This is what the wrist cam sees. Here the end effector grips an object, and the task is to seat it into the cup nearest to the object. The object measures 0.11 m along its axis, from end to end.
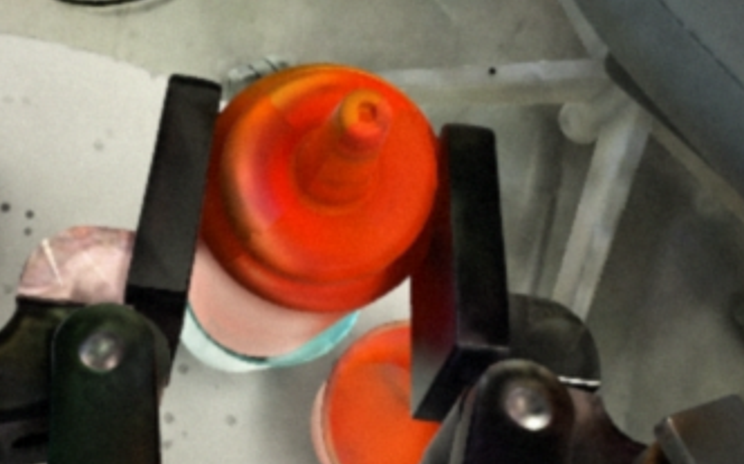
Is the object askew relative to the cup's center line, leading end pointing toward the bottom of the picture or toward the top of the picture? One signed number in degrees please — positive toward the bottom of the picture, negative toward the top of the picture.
-7.0
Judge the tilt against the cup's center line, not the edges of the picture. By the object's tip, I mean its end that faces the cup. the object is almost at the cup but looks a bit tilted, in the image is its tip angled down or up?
its tip is angled up.
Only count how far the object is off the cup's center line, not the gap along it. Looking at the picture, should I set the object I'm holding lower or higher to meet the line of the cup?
higher
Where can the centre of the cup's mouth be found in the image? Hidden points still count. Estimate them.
(274, 274)
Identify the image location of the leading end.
(262, 282)
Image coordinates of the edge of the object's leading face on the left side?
(186, 279)
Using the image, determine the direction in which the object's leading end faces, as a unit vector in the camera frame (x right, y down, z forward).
[-0.13, 0.08, 0.99]
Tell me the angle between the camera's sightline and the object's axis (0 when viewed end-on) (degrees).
7.7°
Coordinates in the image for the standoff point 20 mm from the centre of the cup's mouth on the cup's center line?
(292, 256)
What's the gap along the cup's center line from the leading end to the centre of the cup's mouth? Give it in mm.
22.9 mm
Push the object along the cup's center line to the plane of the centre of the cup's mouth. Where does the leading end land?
(245, 300)
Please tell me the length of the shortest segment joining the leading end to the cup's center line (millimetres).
10.4 mm
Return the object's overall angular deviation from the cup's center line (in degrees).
8.4°
